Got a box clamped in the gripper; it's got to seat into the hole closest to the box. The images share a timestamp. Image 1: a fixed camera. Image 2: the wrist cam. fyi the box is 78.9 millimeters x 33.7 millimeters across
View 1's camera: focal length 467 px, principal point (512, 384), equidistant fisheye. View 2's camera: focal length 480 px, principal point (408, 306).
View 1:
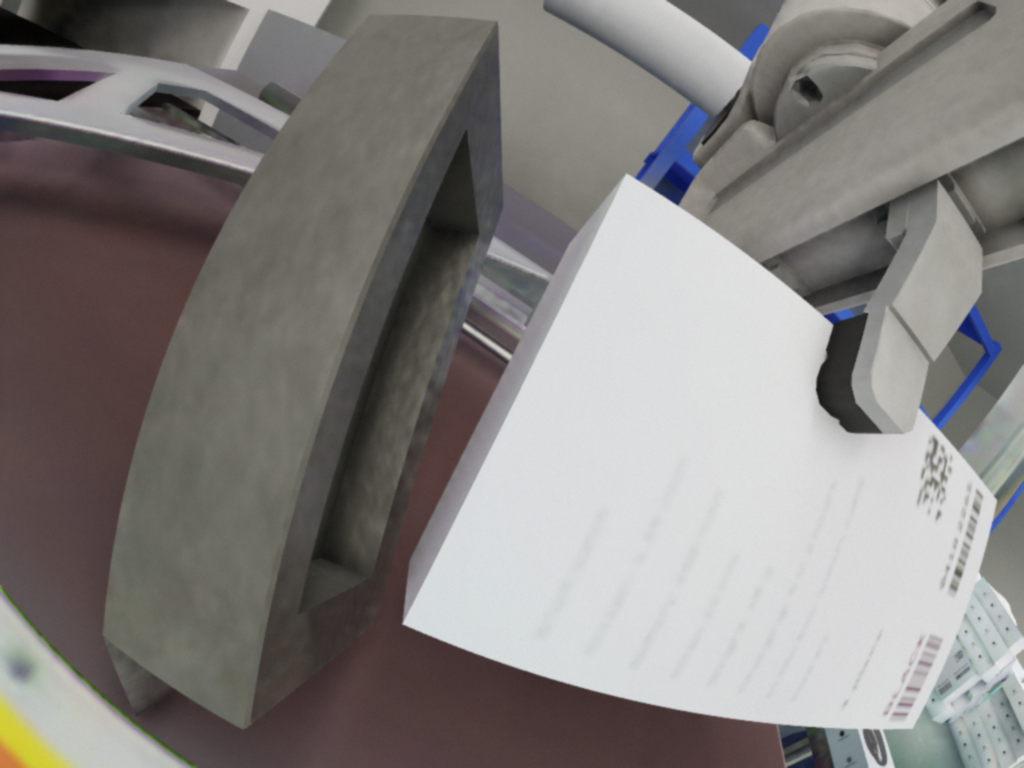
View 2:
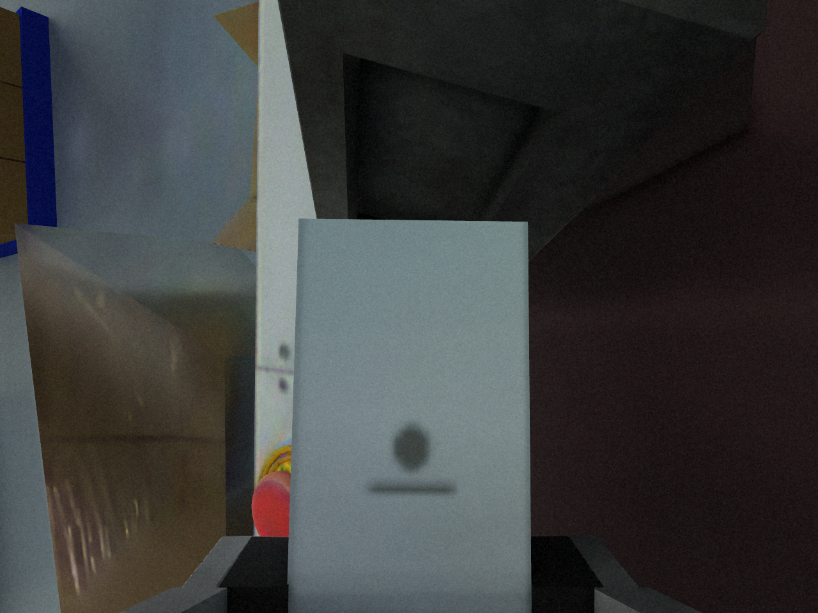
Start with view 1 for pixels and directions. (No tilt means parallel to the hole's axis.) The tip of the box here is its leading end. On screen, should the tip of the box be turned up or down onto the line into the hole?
down
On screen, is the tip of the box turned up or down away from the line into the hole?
up
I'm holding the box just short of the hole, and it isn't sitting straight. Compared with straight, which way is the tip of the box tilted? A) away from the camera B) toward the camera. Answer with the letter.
B
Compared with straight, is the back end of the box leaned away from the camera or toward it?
Away from the camera
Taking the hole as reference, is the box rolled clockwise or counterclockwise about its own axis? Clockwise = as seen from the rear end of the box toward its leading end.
counterclockwise
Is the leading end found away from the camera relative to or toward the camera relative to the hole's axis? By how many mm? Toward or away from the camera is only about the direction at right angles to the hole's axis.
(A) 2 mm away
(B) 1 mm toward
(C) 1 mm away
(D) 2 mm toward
A
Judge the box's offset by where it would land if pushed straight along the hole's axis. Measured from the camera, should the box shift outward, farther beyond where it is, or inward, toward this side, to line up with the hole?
Inward
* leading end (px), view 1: (505, 388)
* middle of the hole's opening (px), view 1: (406, 372)
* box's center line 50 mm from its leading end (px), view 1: (719, 499)
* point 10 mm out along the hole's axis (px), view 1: (460, 386)
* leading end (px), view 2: (410, 265)
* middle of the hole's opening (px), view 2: (419, 200)
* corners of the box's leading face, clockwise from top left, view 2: (298, 218), (527, 221), (462, 287), (354, 286)
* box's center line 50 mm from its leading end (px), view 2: (407, 489)
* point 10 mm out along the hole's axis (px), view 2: (410, 237)
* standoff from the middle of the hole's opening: 18 mm
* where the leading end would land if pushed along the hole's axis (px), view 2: (426, 198)
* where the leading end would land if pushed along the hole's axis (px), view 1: (411, 363)
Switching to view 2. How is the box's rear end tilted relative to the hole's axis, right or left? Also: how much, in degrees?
right, 13°
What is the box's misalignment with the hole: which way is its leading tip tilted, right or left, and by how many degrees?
Left, 13 degrees
